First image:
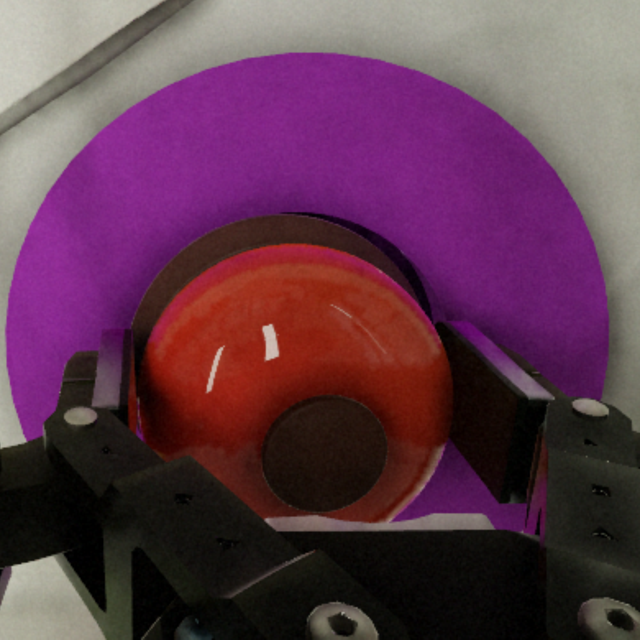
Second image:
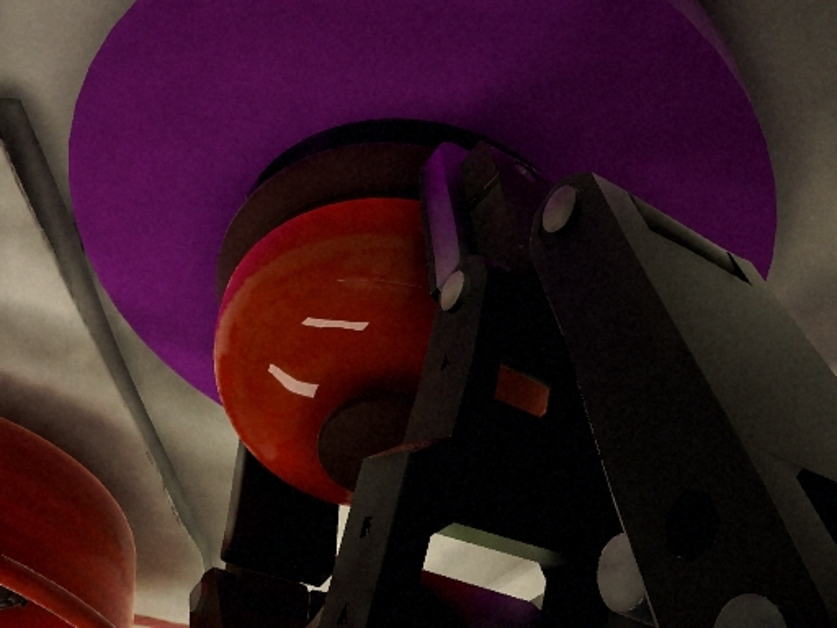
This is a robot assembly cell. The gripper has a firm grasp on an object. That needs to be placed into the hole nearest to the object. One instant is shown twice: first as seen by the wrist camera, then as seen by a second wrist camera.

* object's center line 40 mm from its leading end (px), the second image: (379, 437)
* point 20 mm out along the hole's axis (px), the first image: (299, 396)
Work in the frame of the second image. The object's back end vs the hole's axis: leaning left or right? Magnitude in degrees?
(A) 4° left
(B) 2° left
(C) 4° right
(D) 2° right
C
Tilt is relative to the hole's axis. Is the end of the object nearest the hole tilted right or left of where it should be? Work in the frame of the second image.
left
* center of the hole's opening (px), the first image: (292, 363)
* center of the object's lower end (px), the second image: (390, 297)
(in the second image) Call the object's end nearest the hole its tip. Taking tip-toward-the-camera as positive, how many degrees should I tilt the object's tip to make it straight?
8 degrees
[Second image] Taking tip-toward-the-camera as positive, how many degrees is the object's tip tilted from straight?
-8 degrees
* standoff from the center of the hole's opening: 4.1 mm
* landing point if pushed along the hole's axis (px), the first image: (272, 358)
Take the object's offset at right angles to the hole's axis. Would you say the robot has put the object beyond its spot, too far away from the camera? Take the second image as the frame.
Yes
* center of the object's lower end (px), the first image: (273, 364)
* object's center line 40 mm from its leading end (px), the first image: (317, 443)
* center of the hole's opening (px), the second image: (410, 273)
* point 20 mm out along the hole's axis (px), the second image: (397, 342)
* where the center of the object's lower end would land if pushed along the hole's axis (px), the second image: (393, 284)
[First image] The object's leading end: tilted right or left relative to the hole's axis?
left
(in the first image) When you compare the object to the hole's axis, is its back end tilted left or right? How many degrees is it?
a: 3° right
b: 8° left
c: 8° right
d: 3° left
c
